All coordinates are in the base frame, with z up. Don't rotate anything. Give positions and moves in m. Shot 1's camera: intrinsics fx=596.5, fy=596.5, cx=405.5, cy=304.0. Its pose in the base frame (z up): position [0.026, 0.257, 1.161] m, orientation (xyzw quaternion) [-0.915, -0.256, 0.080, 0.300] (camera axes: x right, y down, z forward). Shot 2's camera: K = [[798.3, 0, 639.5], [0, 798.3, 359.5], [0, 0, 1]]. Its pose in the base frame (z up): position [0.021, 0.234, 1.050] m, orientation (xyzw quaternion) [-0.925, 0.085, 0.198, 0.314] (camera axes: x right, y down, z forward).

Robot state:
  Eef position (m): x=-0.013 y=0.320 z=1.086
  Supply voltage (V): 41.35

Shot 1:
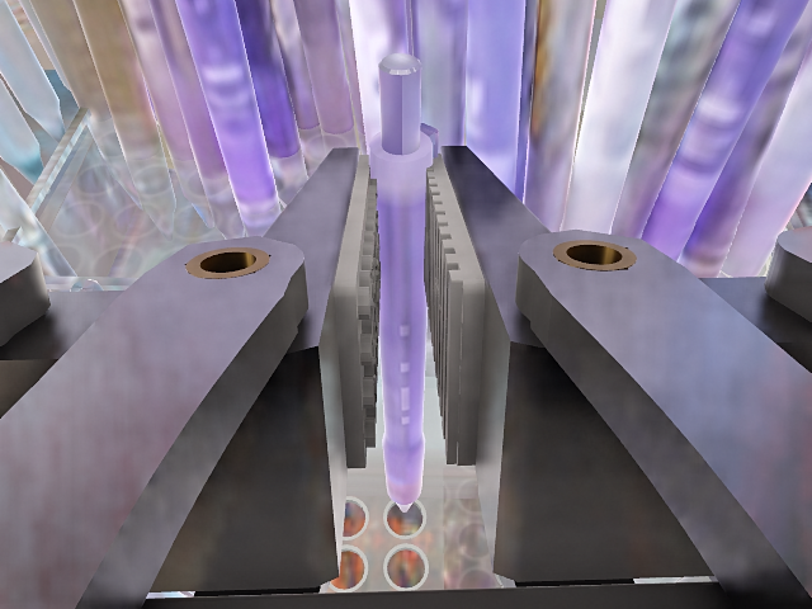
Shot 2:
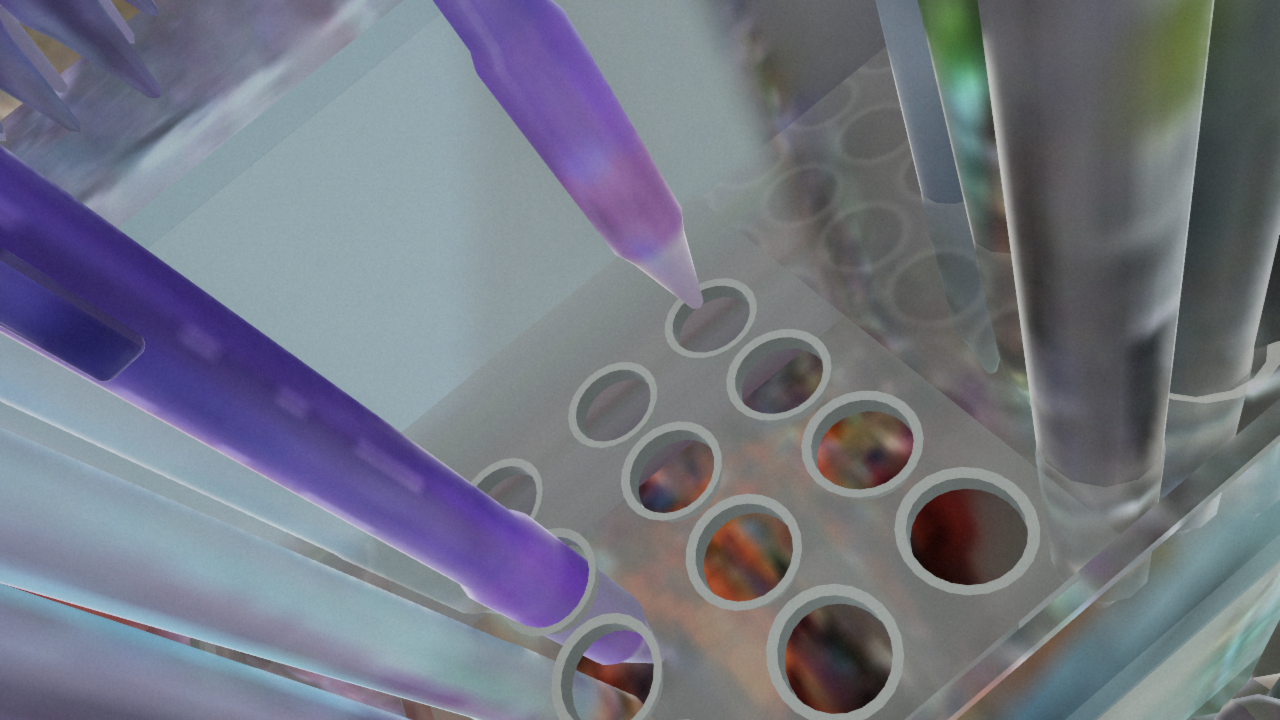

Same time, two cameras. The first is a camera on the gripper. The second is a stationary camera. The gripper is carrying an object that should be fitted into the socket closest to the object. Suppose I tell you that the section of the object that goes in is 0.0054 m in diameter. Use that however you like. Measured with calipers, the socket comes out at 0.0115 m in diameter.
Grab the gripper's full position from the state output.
x=-0.013 y=0.320 z=1.086

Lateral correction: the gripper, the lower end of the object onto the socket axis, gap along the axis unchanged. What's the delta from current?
x=0.001 y=-0.001 z=0.000

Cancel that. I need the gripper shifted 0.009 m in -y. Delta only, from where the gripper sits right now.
x=0.000 y=-0.009 z=0.000
